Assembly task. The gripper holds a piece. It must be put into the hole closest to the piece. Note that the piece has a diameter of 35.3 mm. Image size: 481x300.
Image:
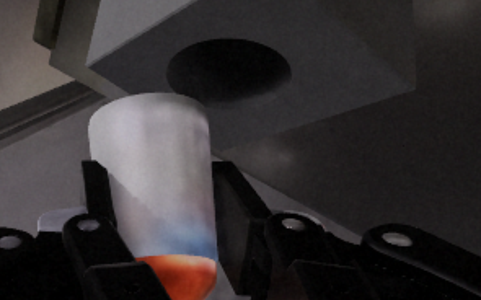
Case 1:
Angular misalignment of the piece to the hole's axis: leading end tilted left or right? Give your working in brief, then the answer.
Leading end at (146, 120)
30 mm back along its center line: (155, 214)
If it were straight, that would be at (130, 209)
The difference has a component of 24.8 px right
At about 3.6 px/mm, that's 24.8 / 3.6 = 6.9 mm
Its rear end leans asin(6.9 / 30) = 13° that way, so its leading end points left
=> left
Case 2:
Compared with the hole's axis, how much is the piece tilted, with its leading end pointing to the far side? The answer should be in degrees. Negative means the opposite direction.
-5
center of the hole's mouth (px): (226, 77)
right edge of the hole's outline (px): (290, 82)
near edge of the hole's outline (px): (235, 38)
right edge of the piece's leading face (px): (206, 114)
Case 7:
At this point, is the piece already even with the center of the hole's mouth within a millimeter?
no
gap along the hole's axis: 18.1 mm
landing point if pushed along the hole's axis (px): (154, 71)
